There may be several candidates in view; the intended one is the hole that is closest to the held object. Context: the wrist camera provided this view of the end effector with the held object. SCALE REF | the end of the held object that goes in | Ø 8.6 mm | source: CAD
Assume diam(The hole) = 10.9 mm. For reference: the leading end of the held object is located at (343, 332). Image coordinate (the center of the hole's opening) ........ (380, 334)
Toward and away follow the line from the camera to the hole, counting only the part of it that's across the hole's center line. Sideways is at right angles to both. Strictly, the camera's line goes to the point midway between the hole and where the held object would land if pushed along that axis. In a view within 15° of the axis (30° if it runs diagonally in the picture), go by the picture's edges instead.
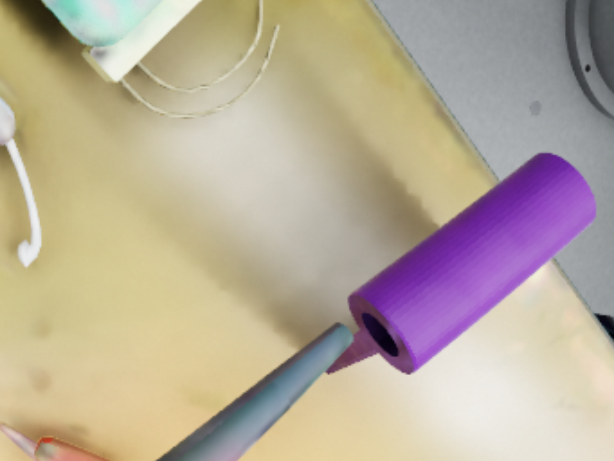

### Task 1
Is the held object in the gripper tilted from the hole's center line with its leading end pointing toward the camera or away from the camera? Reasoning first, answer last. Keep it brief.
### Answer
If it were straight, the held object would be seen about 75° from end-on
It's seen about 62° from end-on
Its rear end leans 75 - 62 = 13° toward the camera, so its leading end points away from the camera
Final answer: away

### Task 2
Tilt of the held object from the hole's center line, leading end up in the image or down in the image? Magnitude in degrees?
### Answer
up, 5°

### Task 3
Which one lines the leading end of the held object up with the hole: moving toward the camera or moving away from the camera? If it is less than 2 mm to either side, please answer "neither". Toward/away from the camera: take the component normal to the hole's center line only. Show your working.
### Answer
Leading end at (343, 332), hole at (380, 334)
Gap along the axis ≈ 4.1 mm
Pushed straight in, it lands at (359, 321)
Its miss has a component of 7.9 px away from the camera
Scale that way ≈ 1.41 px/mm
Offset = 7.9 / 1.41 = 5.6 mm
Final answer: toward

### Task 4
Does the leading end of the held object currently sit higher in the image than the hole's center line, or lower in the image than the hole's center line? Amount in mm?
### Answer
higher, 4.7 mm

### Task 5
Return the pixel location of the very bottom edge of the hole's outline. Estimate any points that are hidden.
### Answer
(397, 357)

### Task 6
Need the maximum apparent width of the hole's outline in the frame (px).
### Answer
56 px

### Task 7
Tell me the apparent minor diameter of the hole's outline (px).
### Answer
16 px

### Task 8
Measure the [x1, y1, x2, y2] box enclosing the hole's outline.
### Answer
[362, 311, 398, 357]

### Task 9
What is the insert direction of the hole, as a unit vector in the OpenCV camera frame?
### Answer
[0.74, -0.45, 0.50]

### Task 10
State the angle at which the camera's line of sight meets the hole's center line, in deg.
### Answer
73°

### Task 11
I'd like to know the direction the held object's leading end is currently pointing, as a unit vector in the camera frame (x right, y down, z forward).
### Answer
[0.59, -0.40, 0.71]

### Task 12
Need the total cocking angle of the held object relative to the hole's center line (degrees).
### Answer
15°
